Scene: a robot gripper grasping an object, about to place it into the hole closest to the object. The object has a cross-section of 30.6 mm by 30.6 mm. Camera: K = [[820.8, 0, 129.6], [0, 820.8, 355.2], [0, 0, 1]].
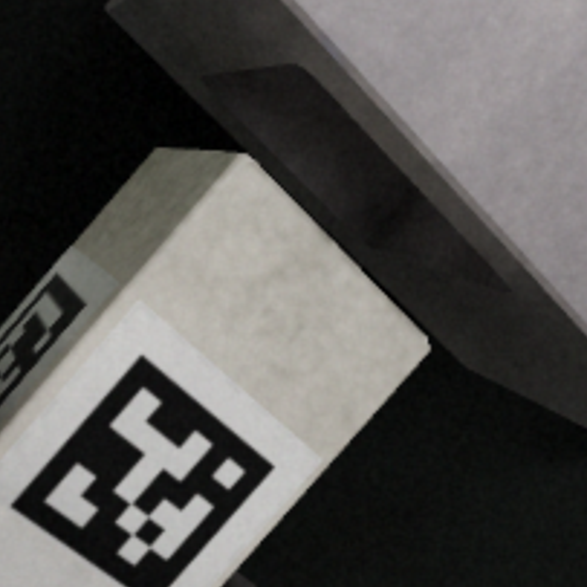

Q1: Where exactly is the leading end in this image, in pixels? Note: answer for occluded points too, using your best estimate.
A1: (284, 235)
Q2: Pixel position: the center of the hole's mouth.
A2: (340, 175)
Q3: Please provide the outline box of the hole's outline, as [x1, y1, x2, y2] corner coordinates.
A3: [196, 62, 519, 297]
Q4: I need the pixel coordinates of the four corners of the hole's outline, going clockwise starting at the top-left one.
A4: (196, 76), (300, 62), (519, 297), (365, 246)
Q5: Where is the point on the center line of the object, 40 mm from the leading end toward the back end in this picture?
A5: (59, 495)
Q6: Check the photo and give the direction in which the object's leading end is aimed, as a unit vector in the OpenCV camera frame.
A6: [0.65, -0.76, -0.04]
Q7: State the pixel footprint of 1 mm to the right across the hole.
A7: 8.8
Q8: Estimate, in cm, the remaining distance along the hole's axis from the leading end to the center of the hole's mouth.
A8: 0.9 cm
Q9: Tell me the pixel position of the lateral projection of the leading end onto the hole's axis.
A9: (286, 236)
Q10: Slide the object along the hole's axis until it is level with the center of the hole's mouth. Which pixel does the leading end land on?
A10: (338, 174)
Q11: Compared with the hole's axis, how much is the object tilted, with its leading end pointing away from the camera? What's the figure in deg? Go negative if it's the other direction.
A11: 3
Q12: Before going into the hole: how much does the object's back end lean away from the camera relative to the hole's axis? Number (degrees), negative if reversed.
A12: -3
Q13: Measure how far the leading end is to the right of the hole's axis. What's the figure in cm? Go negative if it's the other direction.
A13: 0.0
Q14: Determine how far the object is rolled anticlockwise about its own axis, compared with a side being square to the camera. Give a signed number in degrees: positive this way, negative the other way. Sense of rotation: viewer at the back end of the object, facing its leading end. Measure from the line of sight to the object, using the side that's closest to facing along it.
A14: -23
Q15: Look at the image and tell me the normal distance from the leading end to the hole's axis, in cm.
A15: 0.1 cm
